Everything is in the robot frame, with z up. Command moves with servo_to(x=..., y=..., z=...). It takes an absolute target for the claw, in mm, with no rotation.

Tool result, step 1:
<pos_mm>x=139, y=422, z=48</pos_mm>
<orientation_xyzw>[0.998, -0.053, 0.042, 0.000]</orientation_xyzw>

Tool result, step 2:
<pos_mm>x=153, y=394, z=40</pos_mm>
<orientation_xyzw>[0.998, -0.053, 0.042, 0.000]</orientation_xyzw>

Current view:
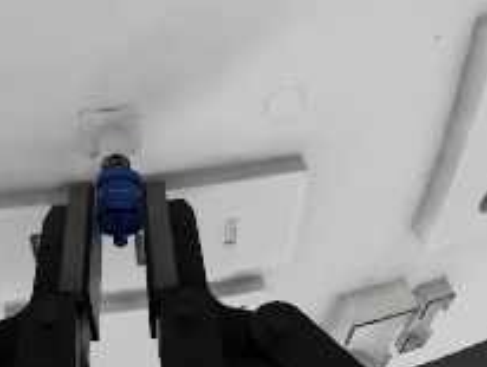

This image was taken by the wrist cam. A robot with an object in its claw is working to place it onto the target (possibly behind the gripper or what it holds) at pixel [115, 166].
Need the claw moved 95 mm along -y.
servo_to(x=153, y=299, z=40)
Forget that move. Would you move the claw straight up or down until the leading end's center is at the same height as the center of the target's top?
servo_to(x=153, y=394, z=38)
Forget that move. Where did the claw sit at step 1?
x=139, y=422, z=48
